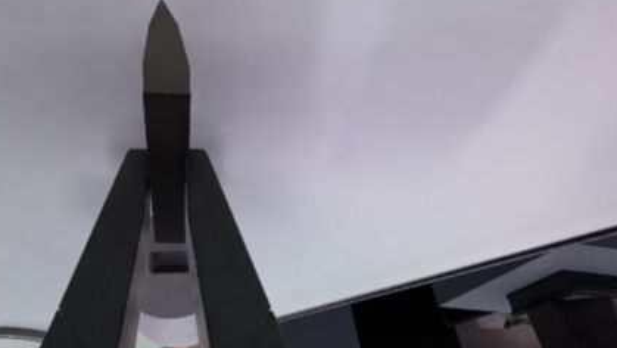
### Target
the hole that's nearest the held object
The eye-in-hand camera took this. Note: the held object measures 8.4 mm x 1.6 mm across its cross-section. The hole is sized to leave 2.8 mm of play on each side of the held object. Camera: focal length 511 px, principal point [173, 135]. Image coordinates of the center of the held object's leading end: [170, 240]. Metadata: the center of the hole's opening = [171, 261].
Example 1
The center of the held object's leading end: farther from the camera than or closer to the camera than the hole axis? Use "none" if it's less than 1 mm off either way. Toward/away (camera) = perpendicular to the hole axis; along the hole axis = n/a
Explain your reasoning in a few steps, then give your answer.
Leading end at [170, 240], hole at [171, 261]
Gap along the axis ≈ 23.9 mm
Pushed straight in, it lands at [176, 275]
Its miss has a component of 13.9 px closer to the camera
Scale that way ≈ 3.11 px/mm
Offset = 13.9 / 3.11 = 4.5 mm
Final answer: closer
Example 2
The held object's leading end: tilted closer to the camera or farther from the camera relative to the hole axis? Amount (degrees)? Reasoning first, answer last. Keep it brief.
If it were straight, the held object would be seen about 26° from end-on
It's seen about 25° from end-on
Its tail end leans 26 - 25 = 1° closer to the camera, so its leading end points farther from the camera
Final answer: 1° farther
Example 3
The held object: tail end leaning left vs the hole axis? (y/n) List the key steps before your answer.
Leading end at [170, 240]
50 mm back along its center line: [168, 127]
If it were straight, that would be at [150, 125]
The difference has a component of 16.8 px right
At about 5.3 px/mm, that's 16.8 / 5.3 = 3.2 mm
Its tail end leans asin(3.2 / 50) = 4° that way, so its leading end points left
Final answer: no
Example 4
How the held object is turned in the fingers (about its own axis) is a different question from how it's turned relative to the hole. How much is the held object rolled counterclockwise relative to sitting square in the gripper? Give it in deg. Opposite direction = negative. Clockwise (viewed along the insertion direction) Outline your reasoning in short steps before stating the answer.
Across its leading end, its midline runs from [154, 240] to [186, 241]
Square in the fingers, that would run from [154, 240] to [186, 240]
So it's rolled about 2° clockwise
Final answer: -2
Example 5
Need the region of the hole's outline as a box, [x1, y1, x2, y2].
[148, 250, 194, 273]
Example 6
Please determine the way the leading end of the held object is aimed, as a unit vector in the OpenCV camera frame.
[0.00, 0.59, 0.81]
